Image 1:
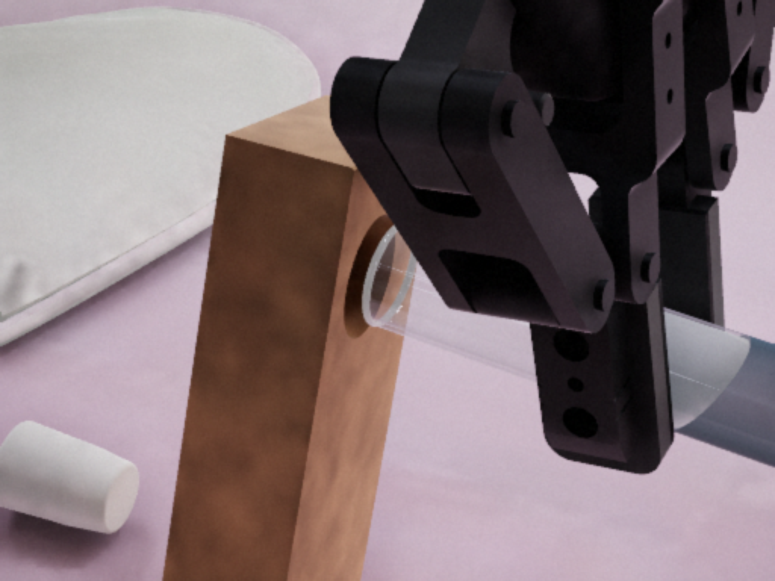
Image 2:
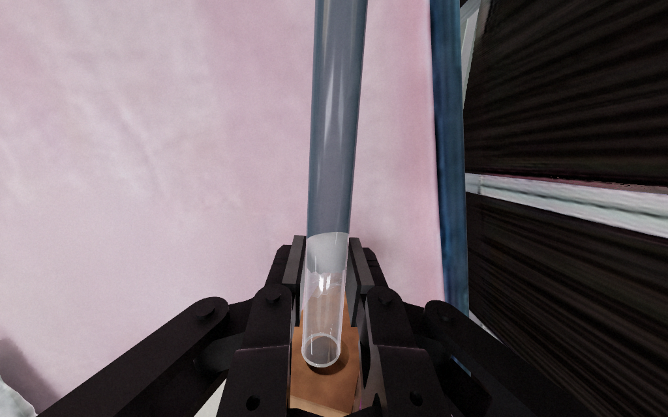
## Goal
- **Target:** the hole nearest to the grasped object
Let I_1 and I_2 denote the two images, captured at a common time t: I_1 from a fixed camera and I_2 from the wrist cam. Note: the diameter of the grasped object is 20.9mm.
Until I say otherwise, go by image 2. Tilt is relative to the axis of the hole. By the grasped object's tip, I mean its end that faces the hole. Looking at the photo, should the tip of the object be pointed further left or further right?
It should be pointed further right.
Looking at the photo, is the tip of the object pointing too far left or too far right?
It's pointing too far left.
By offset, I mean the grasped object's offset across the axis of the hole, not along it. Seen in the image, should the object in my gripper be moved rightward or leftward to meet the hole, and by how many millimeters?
Rightward, 3 mm
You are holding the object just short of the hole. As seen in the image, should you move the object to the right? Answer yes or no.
Yes
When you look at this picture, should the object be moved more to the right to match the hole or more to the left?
right
